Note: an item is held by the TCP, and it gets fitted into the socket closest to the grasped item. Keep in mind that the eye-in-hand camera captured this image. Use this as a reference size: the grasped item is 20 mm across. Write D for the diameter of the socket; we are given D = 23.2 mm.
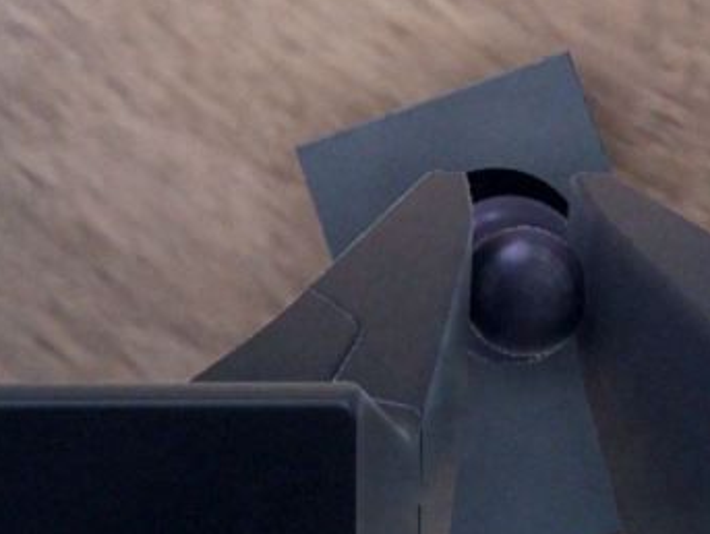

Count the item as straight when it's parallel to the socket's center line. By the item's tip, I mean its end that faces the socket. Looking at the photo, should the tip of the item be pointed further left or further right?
It should be pointed further right.

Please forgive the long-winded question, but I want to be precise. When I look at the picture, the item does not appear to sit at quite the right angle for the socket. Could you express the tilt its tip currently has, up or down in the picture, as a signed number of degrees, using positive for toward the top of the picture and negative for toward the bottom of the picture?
-7°

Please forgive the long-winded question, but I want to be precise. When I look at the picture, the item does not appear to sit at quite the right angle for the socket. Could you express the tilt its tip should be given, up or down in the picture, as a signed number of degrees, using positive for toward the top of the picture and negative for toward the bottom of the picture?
+7°

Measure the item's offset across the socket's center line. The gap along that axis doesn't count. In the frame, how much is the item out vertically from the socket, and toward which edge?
1.8 mm, toward the bottom edge

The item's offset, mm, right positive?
1.7 mm
